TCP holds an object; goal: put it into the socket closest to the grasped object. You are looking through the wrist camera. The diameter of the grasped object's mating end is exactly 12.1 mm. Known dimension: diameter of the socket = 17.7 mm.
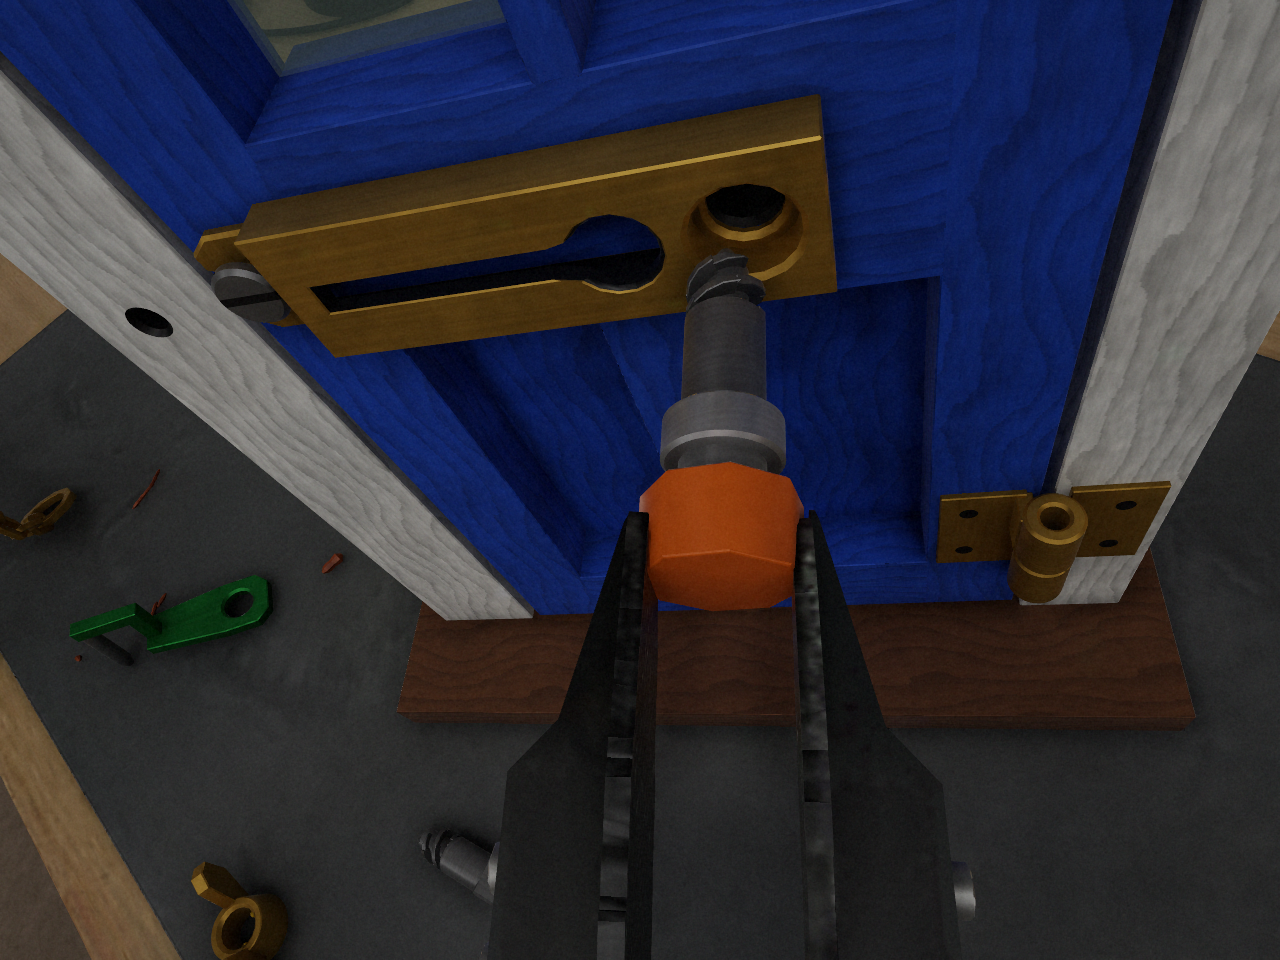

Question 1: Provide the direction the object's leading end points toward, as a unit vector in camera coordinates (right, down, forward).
[0.06, -0.89, 0.46]
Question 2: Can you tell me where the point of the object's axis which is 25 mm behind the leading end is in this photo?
(723, 384)
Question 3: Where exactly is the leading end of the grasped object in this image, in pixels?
(726, 252)
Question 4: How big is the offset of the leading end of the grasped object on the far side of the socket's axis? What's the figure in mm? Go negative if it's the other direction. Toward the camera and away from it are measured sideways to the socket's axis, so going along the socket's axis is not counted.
3
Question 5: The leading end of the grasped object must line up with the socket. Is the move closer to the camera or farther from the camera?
Closer
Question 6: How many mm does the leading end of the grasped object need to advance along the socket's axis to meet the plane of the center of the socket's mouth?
1 mm
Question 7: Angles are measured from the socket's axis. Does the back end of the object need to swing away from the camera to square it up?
No
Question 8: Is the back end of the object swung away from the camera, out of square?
Yes
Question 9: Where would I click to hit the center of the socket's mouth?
(744, 234)
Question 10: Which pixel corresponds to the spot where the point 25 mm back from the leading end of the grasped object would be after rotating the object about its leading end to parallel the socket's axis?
(722, 377)
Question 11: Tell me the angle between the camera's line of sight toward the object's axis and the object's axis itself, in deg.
47
